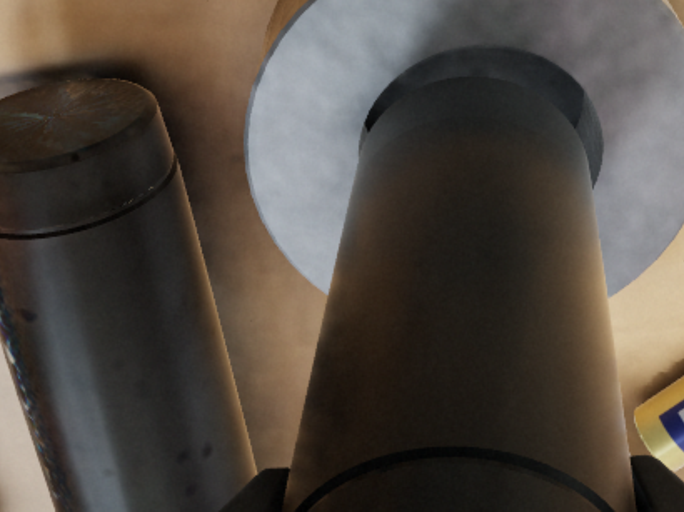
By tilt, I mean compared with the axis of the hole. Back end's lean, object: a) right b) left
b
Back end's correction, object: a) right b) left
a
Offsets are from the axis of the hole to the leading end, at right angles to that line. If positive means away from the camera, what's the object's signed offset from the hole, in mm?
+1.6 mm
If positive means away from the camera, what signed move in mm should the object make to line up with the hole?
-1.6 mm
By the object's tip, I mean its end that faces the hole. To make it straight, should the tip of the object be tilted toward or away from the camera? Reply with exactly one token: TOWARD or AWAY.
TOWARD
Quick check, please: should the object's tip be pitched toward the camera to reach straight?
Yes
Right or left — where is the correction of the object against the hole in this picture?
Right
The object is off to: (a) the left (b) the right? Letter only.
a
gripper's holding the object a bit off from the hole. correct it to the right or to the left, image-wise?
to the right
